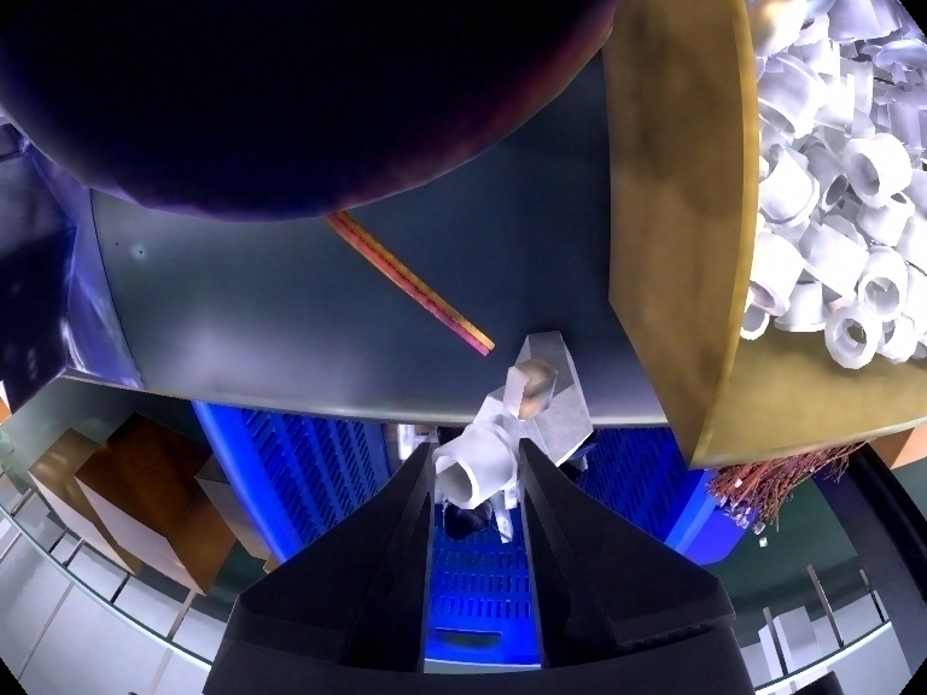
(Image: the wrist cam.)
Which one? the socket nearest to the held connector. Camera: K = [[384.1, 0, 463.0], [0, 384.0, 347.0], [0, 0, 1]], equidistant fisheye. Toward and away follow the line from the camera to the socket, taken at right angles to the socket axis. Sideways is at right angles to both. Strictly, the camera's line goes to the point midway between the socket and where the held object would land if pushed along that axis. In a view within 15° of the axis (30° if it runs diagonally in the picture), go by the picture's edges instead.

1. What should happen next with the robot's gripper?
Swing the held connector's tail end 5° away from the camera, pivoting on its leading end. Shift the held connector 12.9 mm away from the camera. Then guide it straight in.
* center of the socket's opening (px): (508, 444)
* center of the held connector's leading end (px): (492, 454)
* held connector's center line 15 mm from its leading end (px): (458, 476)
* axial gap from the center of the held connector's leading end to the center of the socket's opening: 17.0 mm
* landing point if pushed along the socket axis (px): (526, 431)
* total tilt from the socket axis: 5°
